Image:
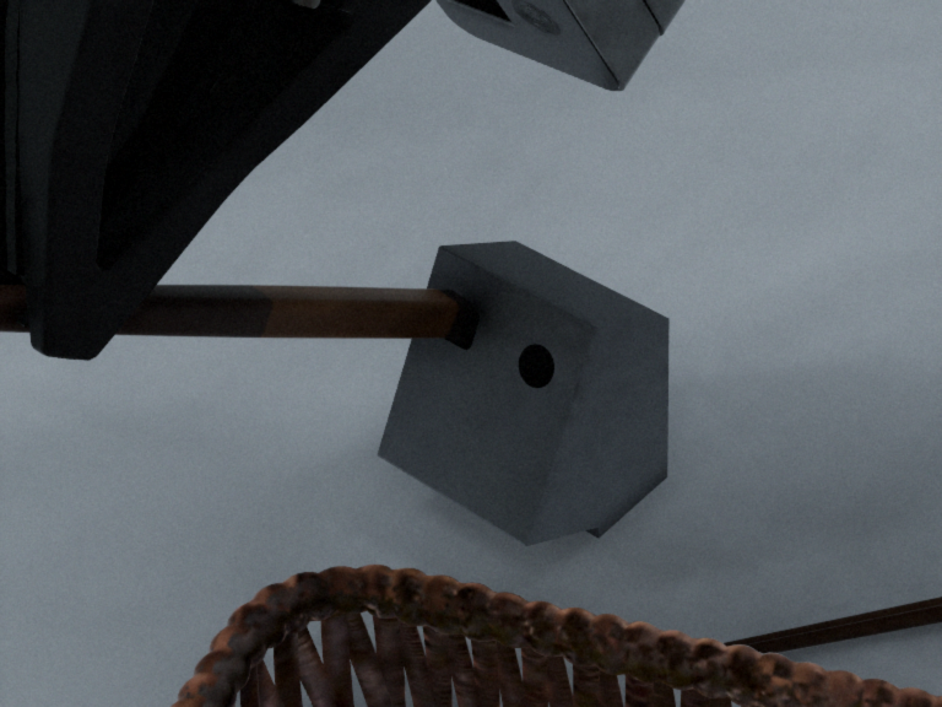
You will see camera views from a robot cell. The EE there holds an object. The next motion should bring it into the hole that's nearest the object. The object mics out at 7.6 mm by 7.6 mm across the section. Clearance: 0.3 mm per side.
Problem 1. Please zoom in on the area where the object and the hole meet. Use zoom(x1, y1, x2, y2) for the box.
zoom(350, 240, 510, 400)
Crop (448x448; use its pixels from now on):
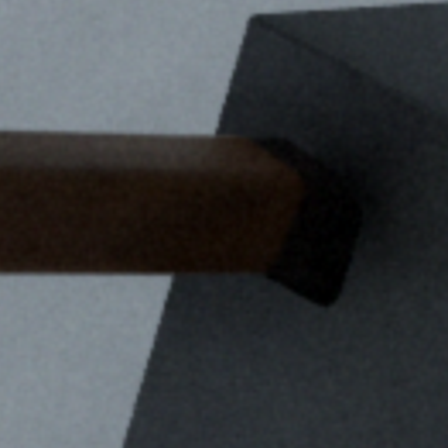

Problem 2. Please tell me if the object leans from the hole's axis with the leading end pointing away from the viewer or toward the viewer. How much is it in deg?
Away, 1 degree

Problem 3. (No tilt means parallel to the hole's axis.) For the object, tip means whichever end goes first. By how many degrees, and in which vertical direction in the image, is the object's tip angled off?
4° down

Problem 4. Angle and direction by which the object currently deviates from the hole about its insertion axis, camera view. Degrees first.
5° clockwise

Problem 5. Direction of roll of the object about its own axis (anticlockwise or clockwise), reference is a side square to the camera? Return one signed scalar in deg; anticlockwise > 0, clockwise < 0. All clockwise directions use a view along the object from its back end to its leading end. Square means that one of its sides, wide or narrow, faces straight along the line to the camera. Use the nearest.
-28

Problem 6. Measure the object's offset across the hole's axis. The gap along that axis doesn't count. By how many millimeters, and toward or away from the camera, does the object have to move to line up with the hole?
1 mm away from the camera.
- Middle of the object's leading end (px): [298, 205]
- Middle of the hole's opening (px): [306, 234]
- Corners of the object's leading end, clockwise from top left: [280, 129], [358, 182], [316, 281], [238, 227]
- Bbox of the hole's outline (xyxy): [245, 155, 368, 314]
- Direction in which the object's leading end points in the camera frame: [0.60, -0.01, 0.80]
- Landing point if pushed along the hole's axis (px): [314, 203]
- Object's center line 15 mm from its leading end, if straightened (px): [158, 220]
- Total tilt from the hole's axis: 4 degrees
